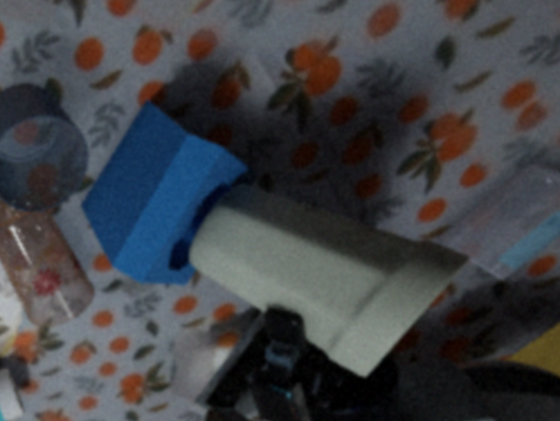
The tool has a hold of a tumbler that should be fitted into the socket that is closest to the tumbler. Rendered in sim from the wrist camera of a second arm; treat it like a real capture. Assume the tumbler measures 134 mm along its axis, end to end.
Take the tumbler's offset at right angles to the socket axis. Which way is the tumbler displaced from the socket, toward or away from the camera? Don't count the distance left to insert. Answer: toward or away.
away
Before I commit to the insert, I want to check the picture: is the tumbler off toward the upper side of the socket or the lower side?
It's off toward the upper side in the picture.
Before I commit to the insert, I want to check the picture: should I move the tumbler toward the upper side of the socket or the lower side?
Move it toward the lower side in the picture.
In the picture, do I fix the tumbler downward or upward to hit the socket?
Fix it downward in the picture.
